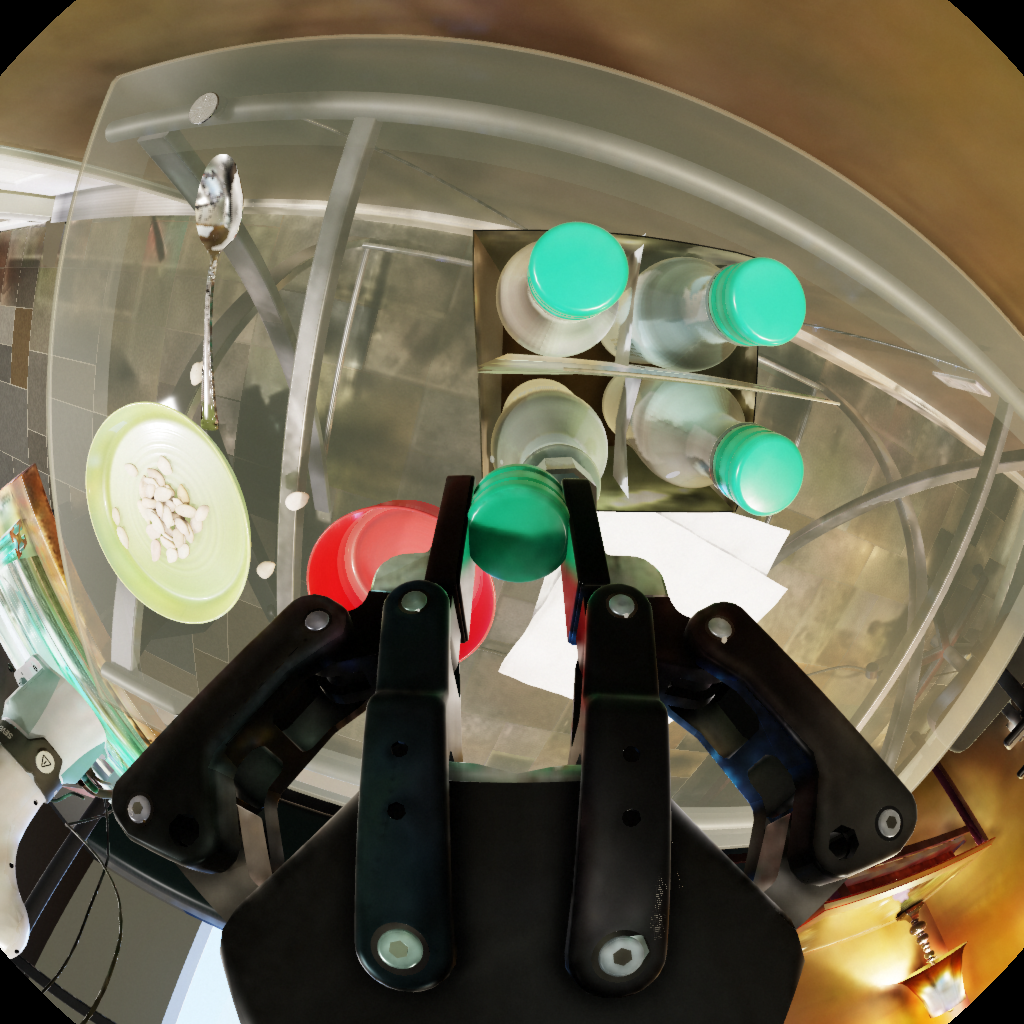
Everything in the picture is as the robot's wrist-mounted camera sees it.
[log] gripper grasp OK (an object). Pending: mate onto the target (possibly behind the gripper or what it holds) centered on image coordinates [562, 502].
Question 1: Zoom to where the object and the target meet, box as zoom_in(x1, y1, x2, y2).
zoom_in(370, 400, 610, 640)
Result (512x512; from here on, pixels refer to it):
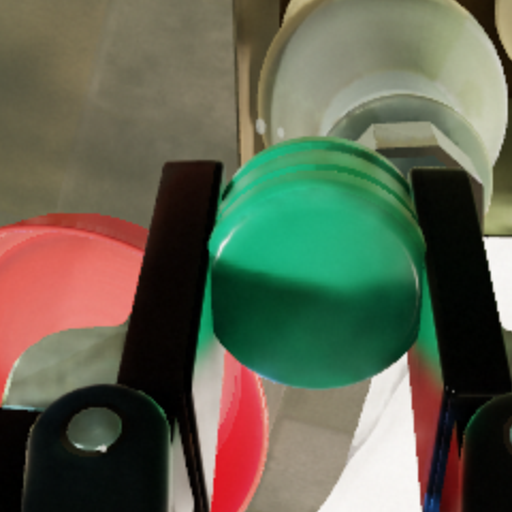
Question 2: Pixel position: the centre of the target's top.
(410, 218)
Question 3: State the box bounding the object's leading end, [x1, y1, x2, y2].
[214, 134, 423, 325]
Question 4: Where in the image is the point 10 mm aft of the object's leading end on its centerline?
(317, 269)
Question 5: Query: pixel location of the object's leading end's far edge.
(332, 325)
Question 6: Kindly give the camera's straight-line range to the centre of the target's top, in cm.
12.7 cm
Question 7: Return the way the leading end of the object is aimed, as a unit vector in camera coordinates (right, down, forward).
[0.03, -0.40, 0.91]
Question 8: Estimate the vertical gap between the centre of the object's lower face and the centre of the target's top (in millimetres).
7.0
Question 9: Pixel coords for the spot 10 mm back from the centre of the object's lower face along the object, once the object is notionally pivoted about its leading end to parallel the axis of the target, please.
(318, 264)
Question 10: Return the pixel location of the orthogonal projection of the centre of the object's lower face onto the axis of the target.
(415, 237)
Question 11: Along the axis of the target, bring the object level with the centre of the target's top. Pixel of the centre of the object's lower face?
(319, 215)
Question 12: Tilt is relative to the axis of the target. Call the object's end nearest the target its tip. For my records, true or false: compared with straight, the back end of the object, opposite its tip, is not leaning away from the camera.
False
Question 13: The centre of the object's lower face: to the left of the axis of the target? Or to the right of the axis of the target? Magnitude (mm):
11.6 mm left
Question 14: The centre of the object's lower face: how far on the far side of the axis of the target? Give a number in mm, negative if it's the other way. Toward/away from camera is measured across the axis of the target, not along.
-2.0
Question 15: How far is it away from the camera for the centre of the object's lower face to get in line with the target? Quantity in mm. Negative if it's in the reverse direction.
+2.0
